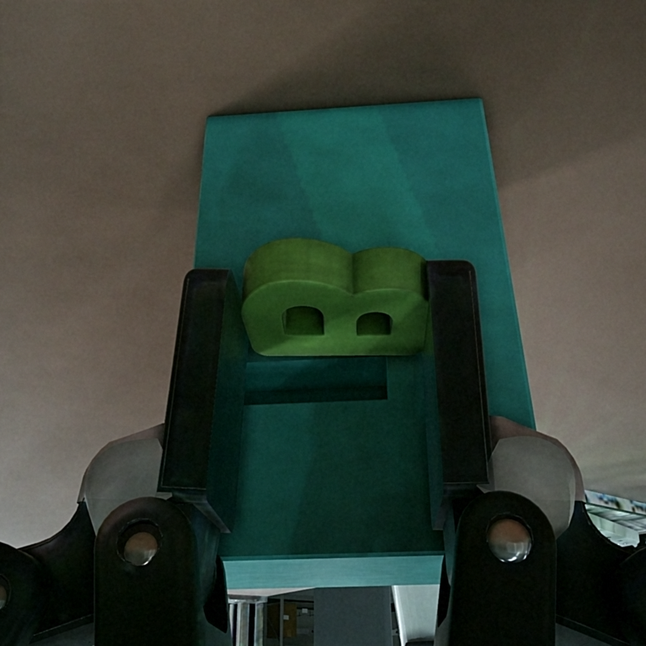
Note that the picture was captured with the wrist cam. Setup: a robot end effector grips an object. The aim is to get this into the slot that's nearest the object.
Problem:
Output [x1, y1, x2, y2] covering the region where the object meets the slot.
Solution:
[150, 80, 550, 480]
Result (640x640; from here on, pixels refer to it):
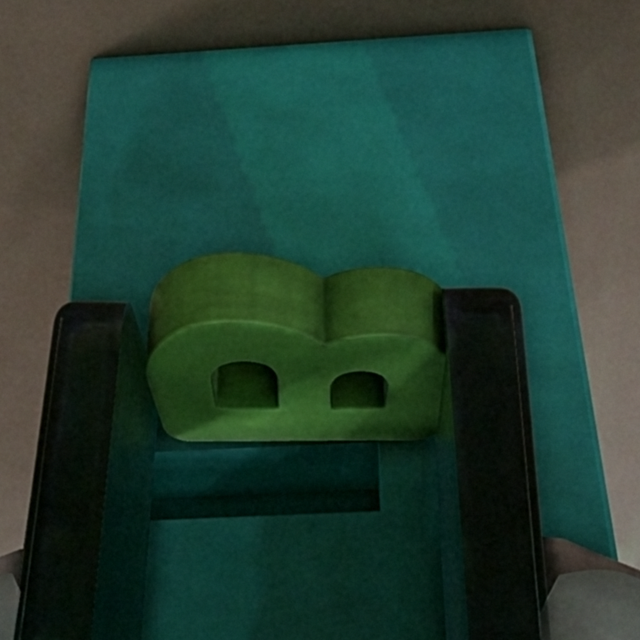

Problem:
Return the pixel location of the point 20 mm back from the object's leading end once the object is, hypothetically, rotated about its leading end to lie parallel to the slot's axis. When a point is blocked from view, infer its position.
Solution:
(290, 319)

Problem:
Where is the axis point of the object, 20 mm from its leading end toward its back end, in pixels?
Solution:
(301, 313)

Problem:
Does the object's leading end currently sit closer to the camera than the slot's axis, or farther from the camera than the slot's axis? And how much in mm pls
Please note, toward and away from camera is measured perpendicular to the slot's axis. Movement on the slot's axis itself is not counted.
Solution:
Farther, 2.9 mm

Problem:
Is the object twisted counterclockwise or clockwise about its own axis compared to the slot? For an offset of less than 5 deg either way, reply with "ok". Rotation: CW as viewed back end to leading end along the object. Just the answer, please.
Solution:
ok

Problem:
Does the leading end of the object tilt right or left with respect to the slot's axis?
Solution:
Left

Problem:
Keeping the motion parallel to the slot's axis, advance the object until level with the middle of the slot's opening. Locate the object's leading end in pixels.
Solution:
(307, 447)

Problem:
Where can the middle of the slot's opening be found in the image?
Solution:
(248, 481)

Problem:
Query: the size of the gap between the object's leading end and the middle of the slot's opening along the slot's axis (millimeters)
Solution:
10.4 mm

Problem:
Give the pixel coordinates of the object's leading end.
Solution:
(302, 409)

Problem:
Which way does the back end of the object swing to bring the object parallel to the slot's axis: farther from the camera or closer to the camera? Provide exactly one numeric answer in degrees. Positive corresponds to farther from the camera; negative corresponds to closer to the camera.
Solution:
-1

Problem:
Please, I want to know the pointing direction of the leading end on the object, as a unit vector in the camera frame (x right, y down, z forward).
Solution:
[0.02, 0.49, 0.87]
